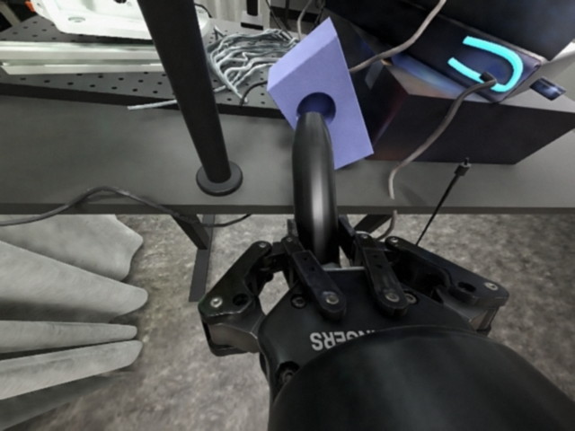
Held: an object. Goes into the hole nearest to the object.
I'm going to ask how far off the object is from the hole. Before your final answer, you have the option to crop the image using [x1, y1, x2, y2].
[190, 70, 400, 280]
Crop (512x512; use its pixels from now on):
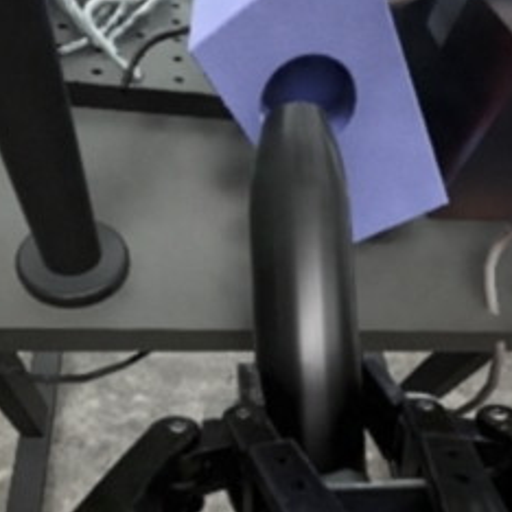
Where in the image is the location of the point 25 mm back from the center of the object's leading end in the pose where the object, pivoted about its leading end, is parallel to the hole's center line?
(298, 159)
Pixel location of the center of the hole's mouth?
(307, 106)
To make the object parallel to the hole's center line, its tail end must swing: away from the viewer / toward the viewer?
Toward
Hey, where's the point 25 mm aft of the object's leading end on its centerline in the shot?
(297, 181)
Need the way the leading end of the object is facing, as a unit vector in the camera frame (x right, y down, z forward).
[-0.04, -1.00, 0.06]
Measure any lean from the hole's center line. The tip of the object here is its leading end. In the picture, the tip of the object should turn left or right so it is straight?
left
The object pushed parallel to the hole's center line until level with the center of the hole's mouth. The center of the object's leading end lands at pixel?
(292, 108)
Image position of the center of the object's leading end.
(294, 119)
